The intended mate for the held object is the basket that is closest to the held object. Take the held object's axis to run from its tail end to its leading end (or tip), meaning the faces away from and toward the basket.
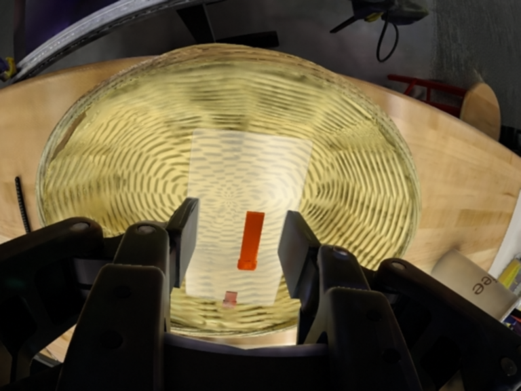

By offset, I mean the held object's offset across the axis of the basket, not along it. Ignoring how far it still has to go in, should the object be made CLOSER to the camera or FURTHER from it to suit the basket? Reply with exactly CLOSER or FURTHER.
FURTHER
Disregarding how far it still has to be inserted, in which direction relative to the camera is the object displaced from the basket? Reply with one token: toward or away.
toward
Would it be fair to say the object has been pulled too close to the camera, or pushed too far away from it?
pulled
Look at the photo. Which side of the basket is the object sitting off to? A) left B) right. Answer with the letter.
B
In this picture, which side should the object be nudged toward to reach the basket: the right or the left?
It should be nudged toward the left.
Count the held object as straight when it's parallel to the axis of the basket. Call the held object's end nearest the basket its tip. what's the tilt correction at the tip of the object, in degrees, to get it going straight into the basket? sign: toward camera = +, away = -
+5.0°
